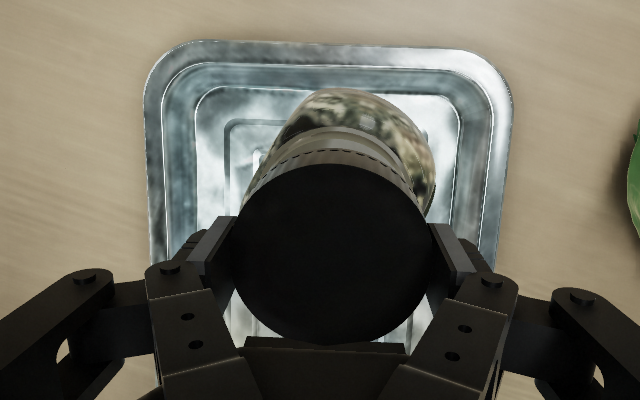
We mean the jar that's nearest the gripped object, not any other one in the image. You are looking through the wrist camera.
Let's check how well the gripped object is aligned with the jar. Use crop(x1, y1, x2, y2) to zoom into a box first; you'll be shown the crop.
crop(210, 40, 490, 320)
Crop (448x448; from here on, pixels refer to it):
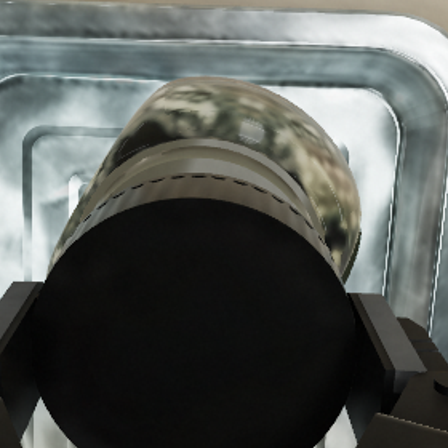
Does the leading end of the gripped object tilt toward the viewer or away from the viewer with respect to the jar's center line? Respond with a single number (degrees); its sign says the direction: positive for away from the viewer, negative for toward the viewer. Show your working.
If it were straight, the gripped object would be seen about 17° from end-on
It's seen about 24° from end-on
Its rear end leans 24 - 17 = 7° away from the viewer, so its leading end points toward the viewer
Final answer: -7
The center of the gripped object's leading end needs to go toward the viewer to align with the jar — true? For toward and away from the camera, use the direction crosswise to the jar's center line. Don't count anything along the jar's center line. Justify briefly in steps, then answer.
Leading end at (195, 316), jar at (197, 280)
Gap along the axis ≈ 9.6 mm
Pushed straight on, it lands at (196, 303)
Its miss has a component of 23.7 px away from the viewer
Scale that way ≈ 4.25 px/mm
Offset = 23.7 / 4.25 = 5.6 mm
Final answer: yes
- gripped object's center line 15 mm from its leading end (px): (193, 347)
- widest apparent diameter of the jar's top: 243 px
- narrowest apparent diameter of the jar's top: 234 px
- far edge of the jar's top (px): (189, 394)
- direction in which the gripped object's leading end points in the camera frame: [0.05, -0.33, 0.94]
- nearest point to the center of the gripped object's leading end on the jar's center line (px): (196, 291)
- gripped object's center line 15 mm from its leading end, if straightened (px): (193, 338)
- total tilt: 7°
